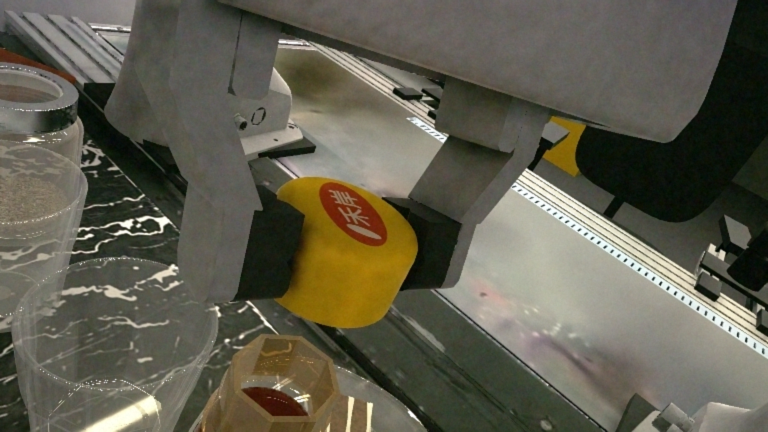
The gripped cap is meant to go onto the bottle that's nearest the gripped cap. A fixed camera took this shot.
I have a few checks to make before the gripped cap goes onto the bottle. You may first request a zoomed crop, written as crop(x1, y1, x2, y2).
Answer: crop(130, 112, 450, 432)
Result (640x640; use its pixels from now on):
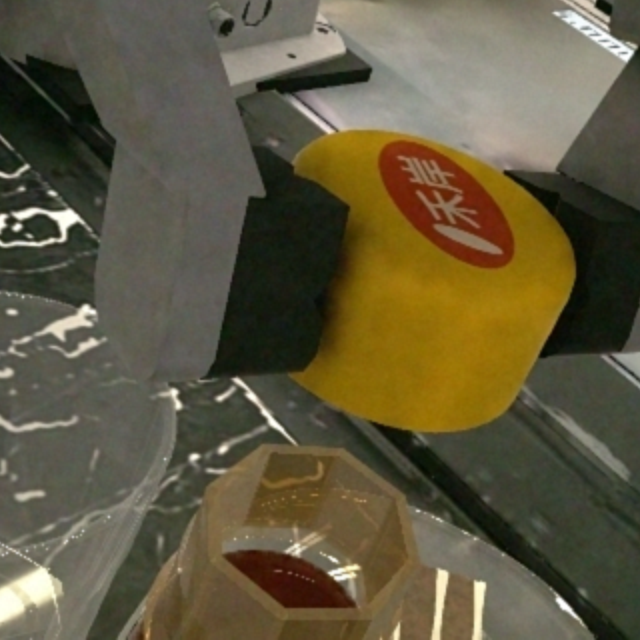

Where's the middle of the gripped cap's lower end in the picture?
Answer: (386, 330)

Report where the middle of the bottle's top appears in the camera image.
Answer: (314, 525)

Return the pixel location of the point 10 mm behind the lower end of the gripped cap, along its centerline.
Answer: (420, 255)

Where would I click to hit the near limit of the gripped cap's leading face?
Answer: (350, 416)

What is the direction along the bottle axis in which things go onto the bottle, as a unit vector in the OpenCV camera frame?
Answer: [-0.37, 0.80, 0.48]

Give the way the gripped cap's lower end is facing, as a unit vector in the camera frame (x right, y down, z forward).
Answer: [-0.39, 0.82, 0.41]

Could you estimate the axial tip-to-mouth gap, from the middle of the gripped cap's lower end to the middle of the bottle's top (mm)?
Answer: 24.6

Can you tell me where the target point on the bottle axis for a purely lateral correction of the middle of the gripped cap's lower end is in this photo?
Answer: (380, 369)

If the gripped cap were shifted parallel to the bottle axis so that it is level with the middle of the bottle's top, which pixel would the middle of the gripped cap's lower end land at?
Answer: (322, 483)

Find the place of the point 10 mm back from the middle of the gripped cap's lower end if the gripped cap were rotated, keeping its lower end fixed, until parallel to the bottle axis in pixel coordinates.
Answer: (416, 258)

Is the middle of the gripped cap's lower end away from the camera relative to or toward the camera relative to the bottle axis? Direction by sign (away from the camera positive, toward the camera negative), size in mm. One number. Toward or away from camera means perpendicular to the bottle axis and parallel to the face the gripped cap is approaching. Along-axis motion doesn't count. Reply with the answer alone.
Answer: 6.2

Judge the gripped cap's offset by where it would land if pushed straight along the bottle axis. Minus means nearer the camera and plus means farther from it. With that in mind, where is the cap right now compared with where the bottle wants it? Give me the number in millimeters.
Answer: +6.2 mm

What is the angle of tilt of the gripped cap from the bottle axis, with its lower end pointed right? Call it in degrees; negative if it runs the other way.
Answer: -1

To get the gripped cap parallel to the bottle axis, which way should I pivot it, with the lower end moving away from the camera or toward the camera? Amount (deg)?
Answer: 4° away
